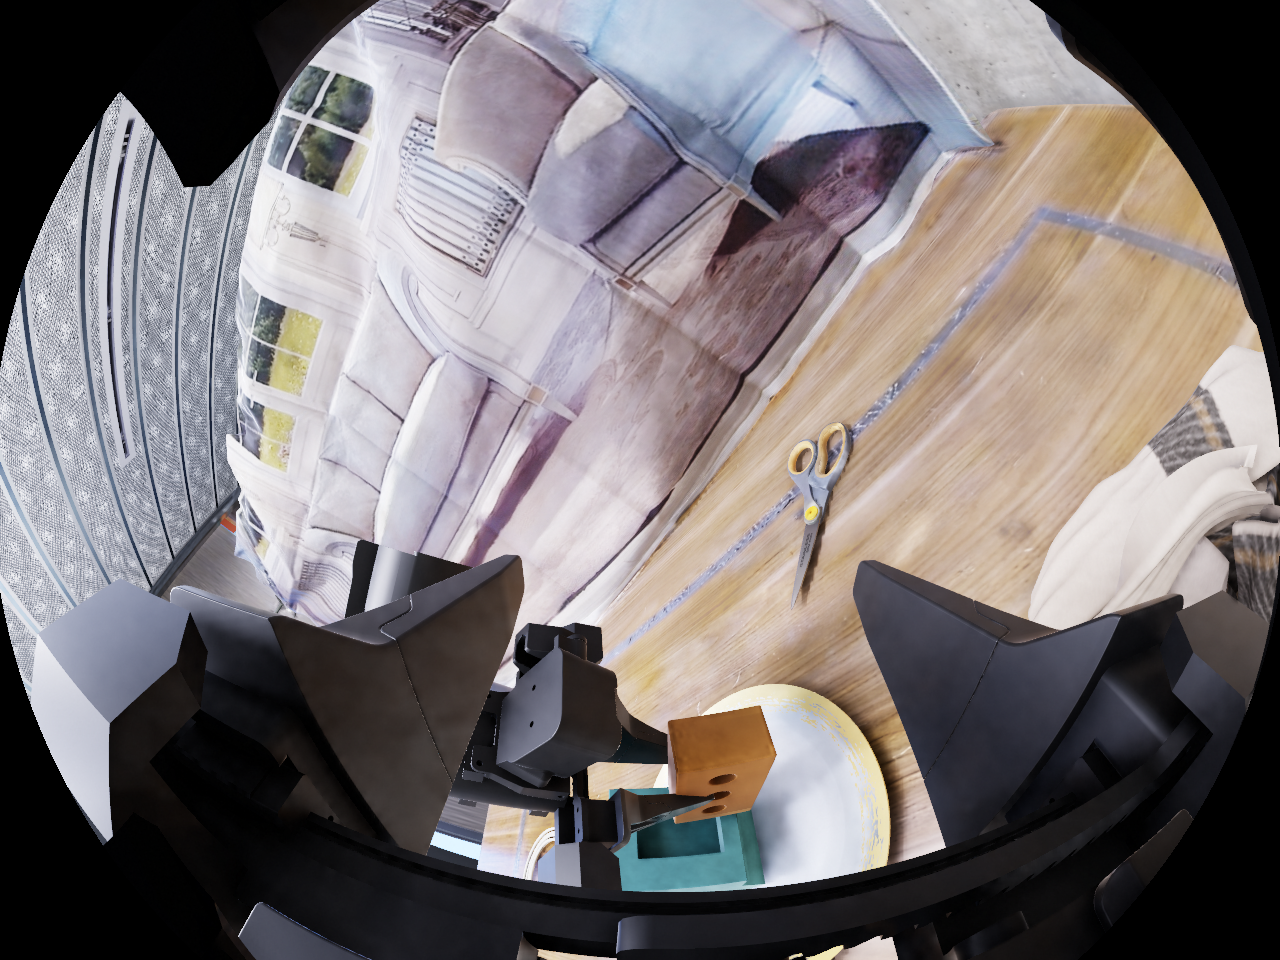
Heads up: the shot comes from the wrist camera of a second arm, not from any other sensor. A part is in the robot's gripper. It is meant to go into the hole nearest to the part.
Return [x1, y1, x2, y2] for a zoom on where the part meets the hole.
[550, 690, 800, 940]
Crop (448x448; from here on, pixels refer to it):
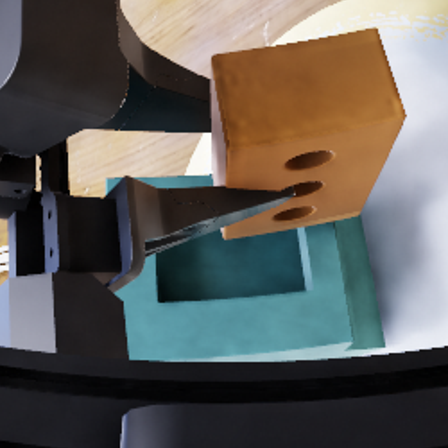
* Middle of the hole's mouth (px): (232, 254)
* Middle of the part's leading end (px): (284, 192)
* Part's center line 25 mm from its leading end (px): (289, 171)
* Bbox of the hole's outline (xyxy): [153, 204, 313, 302]
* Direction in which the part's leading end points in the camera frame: [0.05, 0.87, 0.50]
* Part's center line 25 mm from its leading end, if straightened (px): (291, 169)
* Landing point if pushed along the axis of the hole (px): (283, 195)

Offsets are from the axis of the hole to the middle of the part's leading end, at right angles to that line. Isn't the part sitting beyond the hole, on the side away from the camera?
Yes

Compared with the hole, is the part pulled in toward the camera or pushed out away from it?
Pushed out

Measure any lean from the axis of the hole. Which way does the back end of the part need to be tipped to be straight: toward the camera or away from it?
The back end needs to be tipped away from the camera.

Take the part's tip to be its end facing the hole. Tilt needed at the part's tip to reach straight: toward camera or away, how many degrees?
Toward, 2°

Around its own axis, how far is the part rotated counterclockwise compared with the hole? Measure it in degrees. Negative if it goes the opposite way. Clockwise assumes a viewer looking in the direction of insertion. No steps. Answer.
4

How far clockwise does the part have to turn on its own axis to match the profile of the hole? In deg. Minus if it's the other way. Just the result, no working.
4

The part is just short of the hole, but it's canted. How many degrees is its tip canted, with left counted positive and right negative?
-2°

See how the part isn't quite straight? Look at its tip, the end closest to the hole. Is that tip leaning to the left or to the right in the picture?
Right
